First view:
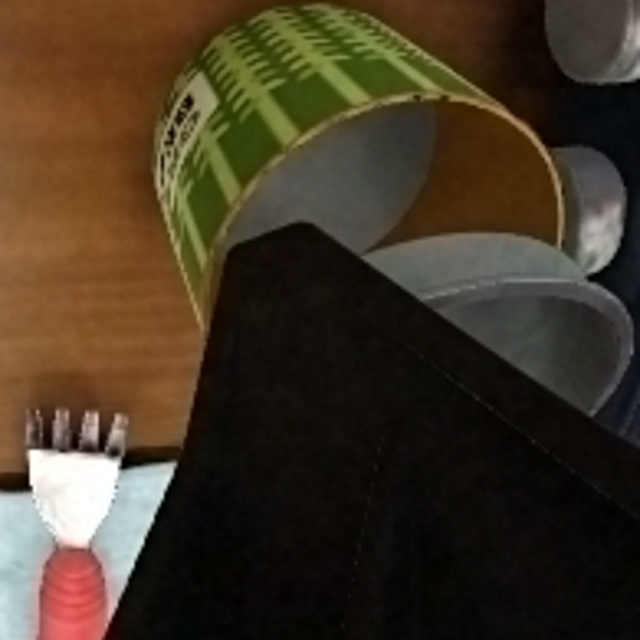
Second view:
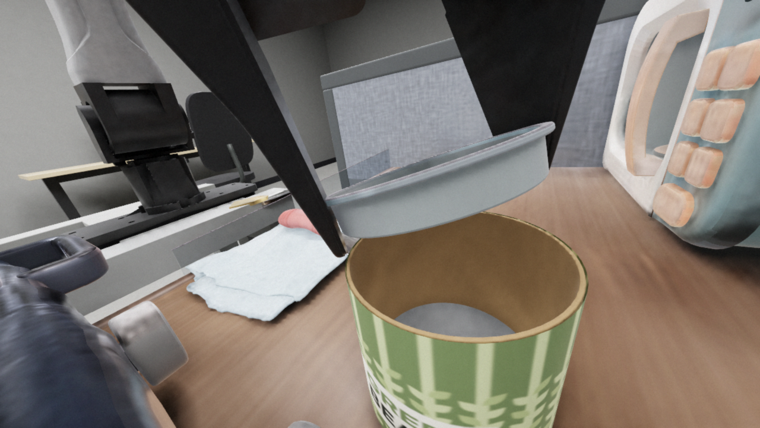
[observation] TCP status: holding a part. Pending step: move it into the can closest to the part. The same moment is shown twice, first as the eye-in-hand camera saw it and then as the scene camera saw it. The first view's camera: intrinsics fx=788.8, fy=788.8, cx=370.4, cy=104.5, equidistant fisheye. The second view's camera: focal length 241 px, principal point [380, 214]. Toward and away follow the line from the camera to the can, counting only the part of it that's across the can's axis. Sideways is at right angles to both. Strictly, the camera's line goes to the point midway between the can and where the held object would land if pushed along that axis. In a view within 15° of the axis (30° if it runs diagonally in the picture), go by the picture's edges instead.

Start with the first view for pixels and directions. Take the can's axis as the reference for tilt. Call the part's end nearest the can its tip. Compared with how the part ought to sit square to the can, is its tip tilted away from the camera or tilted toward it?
Toward it

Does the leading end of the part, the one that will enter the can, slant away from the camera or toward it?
toward

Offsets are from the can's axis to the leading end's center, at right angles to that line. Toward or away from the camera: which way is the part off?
Away from the camera

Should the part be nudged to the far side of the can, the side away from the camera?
No

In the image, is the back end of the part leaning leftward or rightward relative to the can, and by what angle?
Leftward, 11°

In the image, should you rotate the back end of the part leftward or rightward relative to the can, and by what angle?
Rightward, 11°

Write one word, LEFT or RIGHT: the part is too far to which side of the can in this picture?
LEFT

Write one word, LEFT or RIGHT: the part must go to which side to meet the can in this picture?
RIGHT

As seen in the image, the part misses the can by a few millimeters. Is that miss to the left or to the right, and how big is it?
To the left, 7.7 mm
